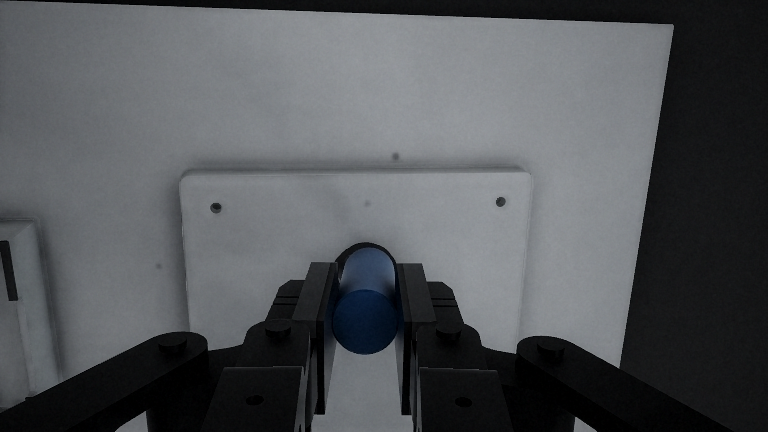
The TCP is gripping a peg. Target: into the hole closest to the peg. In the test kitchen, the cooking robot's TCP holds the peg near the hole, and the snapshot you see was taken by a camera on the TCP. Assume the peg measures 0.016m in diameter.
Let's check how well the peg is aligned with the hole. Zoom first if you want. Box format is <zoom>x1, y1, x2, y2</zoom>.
<zoom>260, 202, 490, 432</zoom>
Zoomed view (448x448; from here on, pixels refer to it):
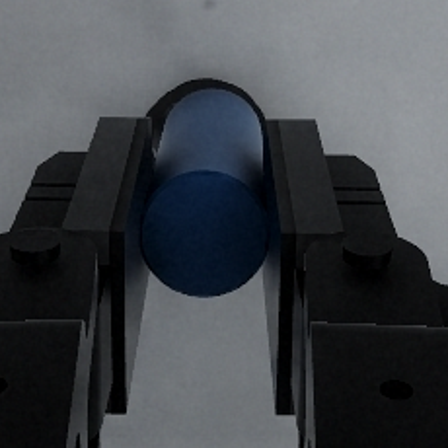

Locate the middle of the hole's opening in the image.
(203, 141)

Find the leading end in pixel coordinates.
(212, 136)

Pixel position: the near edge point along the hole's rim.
(185, 96)

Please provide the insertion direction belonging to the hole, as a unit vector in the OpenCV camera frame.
[-0.18, -0.29, 0.94]

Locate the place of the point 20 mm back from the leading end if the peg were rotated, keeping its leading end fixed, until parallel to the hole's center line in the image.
(233, 187)

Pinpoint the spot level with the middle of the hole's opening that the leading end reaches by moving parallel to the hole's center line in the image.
(207, 124)

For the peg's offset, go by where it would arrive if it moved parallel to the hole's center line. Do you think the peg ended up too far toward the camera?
Yes

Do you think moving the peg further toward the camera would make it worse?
Yes

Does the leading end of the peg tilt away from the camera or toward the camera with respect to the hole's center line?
away

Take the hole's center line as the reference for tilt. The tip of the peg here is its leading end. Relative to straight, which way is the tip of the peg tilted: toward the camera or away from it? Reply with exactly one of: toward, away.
away

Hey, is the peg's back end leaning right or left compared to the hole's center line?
left

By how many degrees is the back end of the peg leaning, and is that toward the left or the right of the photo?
6°, toward the left.
